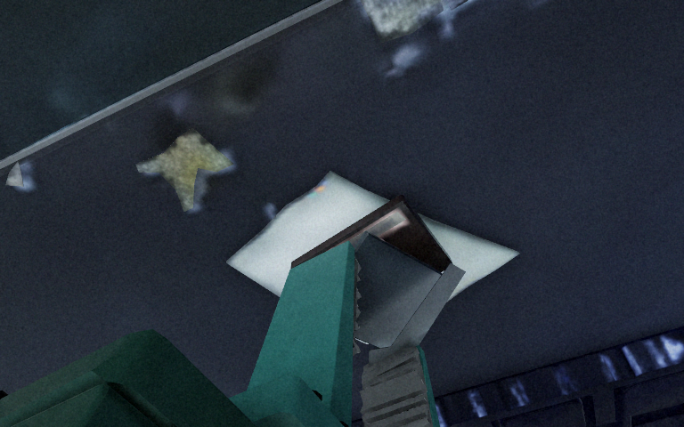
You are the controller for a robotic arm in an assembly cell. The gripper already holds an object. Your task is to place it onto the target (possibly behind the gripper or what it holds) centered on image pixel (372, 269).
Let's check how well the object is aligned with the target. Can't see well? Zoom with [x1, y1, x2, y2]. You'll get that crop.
[210, 107, 530, 427]
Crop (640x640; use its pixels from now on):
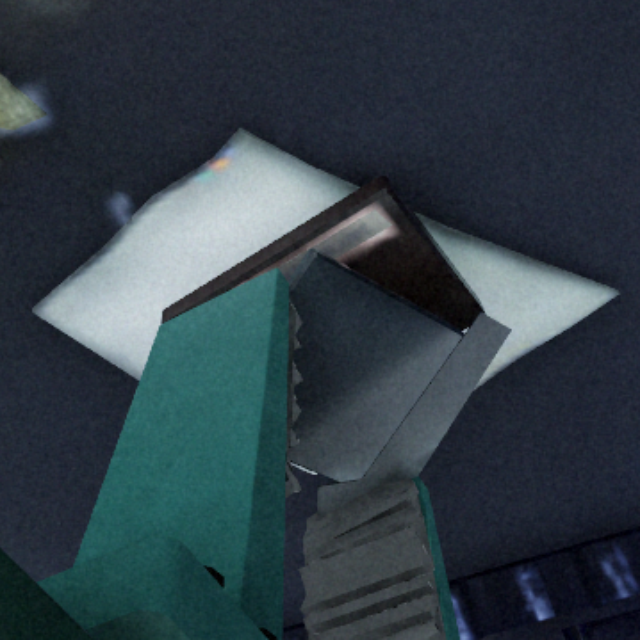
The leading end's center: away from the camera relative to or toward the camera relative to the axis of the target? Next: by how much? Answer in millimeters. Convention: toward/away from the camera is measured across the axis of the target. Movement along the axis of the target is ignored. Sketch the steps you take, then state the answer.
Leading end at [332, 370], target at [325, 325]
Gap along the axis ≈ 13.3 mm
Pushed straight on, it lands at [323, 323]
Its miss has a component of 2.1 px toward the camera
Scale that way ≈ 3.71 px/mm
Offset = 2.1 / 3.71 = 0.6 mm
Answer: Toward, 0.6 mm
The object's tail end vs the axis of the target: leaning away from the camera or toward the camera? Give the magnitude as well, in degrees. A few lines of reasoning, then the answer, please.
Leading end at [332, 370]
10 mm back along its center line: [348, 399]
If it were straight, that would be at [339, 411]
The difference has a component of 8.6 px toward the camera
At about 3.91 px/mm, that's 8.6 / 3.91 = 2.2 mm
Its tail end leans asin(2.2 / 10) = 13° that way, so its leading end points away from the camera
Answer: Toward, 13 deg
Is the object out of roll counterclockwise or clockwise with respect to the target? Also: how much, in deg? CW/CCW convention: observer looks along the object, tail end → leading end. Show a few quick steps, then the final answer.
Across its leading end, its midline runs from [277, 449] to [389, 288]
Matched to the target, that would run from [253, 433] to [411, 307]
So it's rolled about 19° counterclockwise
Answer: Counterclockwise, 19 deg
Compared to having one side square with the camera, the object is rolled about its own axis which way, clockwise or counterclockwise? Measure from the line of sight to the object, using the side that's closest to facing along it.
Counterclockwise
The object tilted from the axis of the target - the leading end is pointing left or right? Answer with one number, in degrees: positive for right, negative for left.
-11
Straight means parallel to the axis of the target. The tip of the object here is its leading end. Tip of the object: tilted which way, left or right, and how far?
11° to the left
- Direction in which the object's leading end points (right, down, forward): [-0.20, -0.32, 0.93]
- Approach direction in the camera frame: [-0.05, -0.56, 0.83]
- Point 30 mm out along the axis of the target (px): [345, 443]
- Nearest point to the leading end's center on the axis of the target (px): [333, 372]
